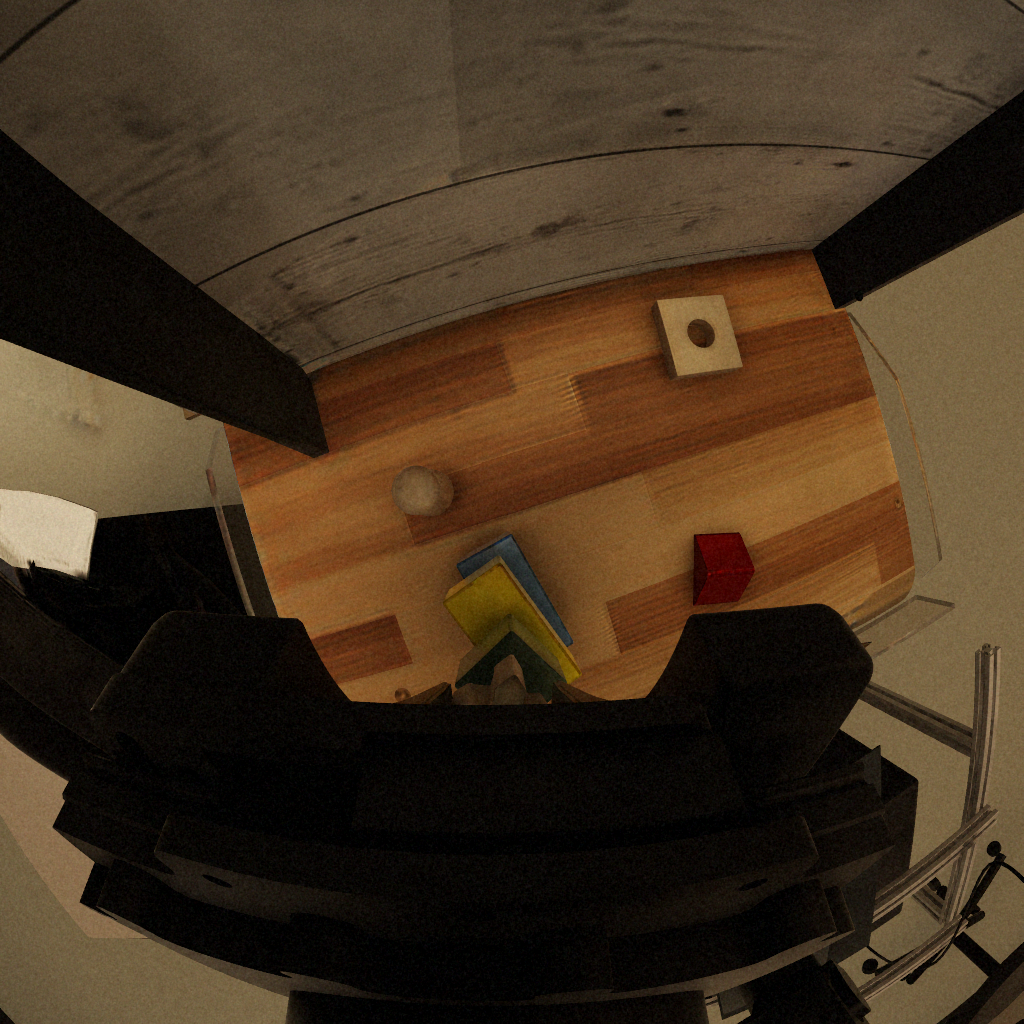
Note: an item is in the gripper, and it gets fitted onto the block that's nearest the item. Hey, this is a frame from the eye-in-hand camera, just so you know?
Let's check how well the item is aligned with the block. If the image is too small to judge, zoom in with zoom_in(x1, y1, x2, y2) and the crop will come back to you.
zoom_in(380, 580, 650, 850)
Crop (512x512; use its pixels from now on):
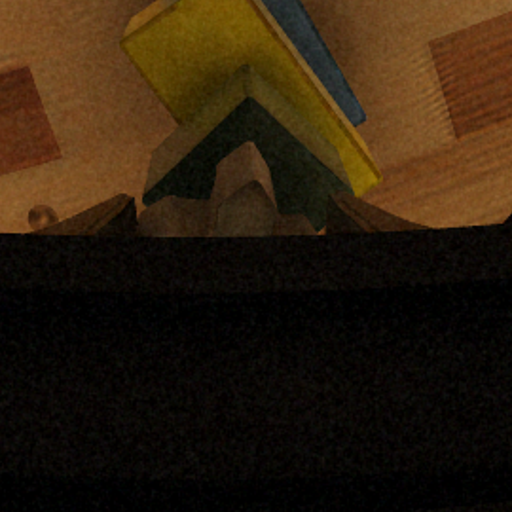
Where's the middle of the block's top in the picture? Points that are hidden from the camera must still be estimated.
(249, 201)
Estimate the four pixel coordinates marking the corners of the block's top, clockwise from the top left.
(138, 202), (250, 95), (359, 196), (248, 298)
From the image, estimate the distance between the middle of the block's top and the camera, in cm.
18.0 cm
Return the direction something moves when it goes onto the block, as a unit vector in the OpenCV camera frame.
[-0.04, -0.02, 1.00]
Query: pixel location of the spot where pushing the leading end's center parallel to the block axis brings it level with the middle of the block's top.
(230, 214)
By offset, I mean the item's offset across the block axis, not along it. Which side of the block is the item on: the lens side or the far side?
the far side
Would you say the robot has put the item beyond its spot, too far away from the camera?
Yes
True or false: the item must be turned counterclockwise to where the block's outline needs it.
True
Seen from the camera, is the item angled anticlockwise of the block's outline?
No
